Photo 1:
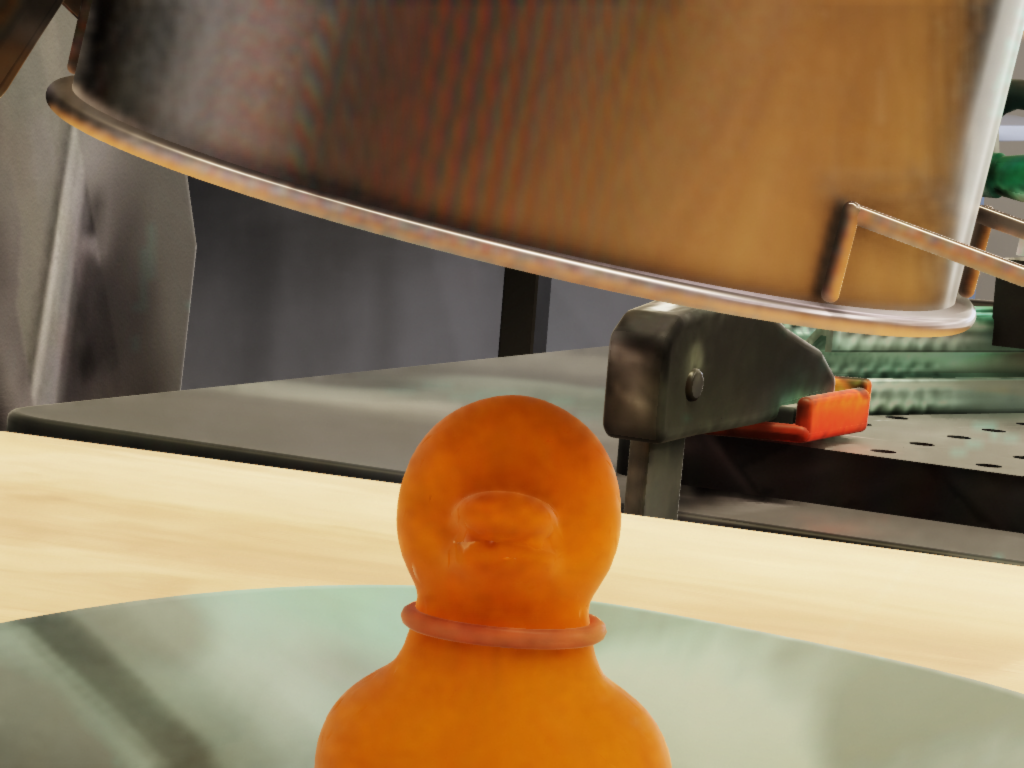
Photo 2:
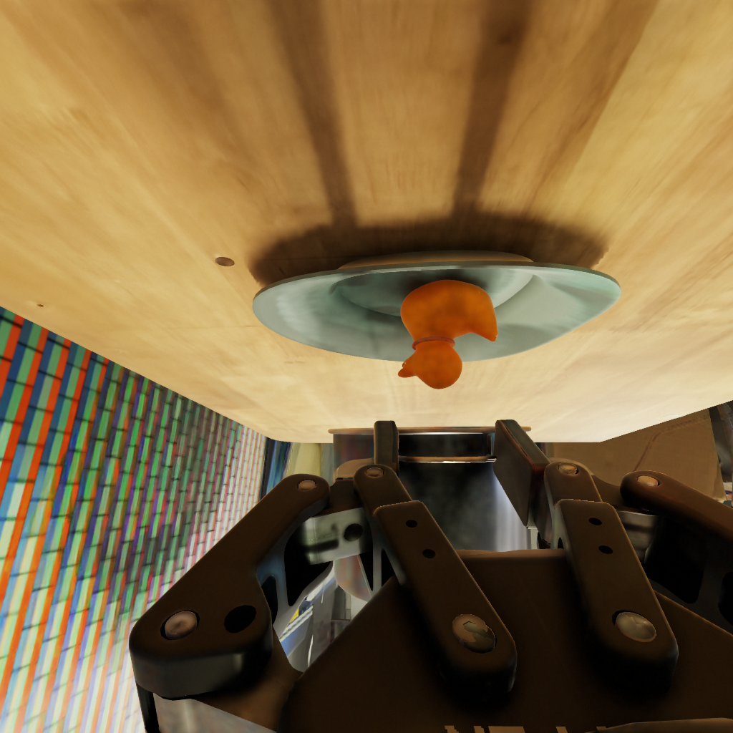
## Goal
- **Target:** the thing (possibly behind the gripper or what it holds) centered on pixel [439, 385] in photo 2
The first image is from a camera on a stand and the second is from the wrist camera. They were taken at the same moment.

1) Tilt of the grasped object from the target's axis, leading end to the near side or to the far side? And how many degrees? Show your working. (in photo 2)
If it were straight, the grasped object would be seen about 81° from end-on
It's seen about 90° from end-on
Its tail end leans 90 - 81 = 9° to the far side, so its leading end points to the near side
=> 9 deg to the near side

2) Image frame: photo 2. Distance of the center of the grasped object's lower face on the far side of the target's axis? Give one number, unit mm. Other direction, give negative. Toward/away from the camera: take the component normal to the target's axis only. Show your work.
Photo 2: leading end at (426, 427), target at (439, 385)
Photo 1: leading end at (509, 211), target at (517, 407)
Let g be the gap along the axis, d the offset away from photo 2's camera, and s the offset to the right in photo 2
s ≈ -7.0 mm
In photo 2 it looks 19.8 mm out along the axis: 0.97 g + 0.25 d = 19.8
In photo 1 it looks -2.3 mm across the axis (right is positive): 0.94 d + 0.34 s = -2.3
Solving: g = 20.4 mm, d = 0.1 mm
=> 0.1

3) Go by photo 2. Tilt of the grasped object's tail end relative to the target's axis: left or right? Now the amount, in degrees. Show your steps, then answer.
Leading end at (426, 427)
30 mm back along its center line: (428, 490)
If it were straight, that would be at (428, 491)
The difference has a component of 0.2 px left
At about 2.13 px/mm, that's 0.2 / 2.13 = 0.1 mm
Its tail end leans asin(0.1 / 30) = 0° that way
=> 0 deg
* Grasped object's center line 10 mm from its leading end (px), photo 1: (532, 115)
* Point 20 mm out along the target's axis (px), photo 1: (532, 214)
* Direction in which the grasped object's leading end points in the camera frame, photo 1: [-0.23, 0.96, 0.15]
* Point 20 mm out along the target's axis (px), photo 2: (441, 425)
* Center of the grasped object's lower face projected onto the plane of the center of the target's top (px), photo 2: (425, 386)
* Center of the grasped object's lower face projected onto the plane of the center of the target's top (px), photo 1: (493, 411)
